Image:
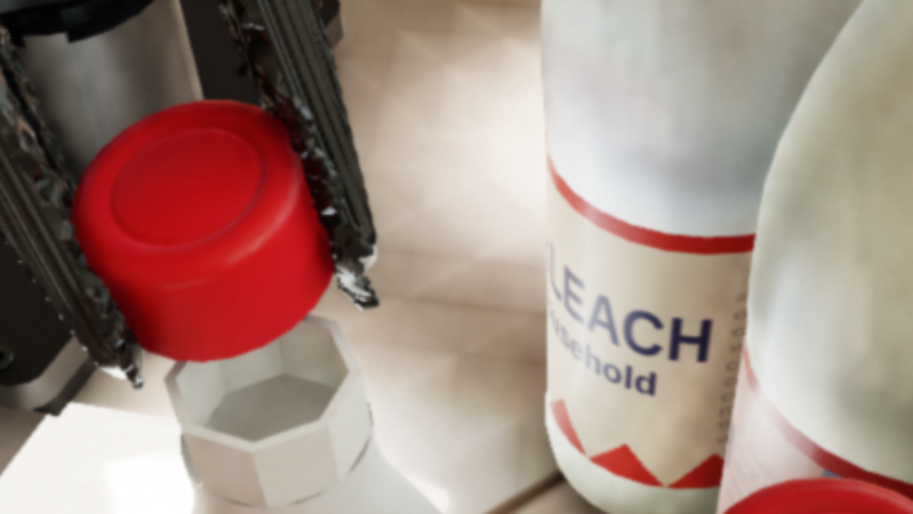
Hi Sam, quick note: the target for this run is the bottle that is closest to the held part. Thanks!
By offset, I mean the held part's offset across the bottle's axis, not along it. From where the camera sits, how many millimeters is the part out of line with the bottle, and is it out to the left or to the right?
1.3 mm, to the left
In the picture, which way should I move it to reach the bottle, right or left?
right
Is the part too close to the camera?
No.
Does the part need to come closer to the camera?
Yes.
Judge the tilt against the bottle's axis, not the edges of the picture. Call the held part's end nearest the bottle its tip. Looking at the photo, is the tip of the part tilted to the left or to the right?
To the right.
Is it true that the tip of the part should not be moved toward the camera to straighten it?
No
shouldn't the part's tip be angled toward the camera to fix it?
yes
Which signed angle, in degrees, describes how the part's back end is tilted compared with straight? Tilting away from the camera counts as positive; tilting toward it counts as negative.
-5°
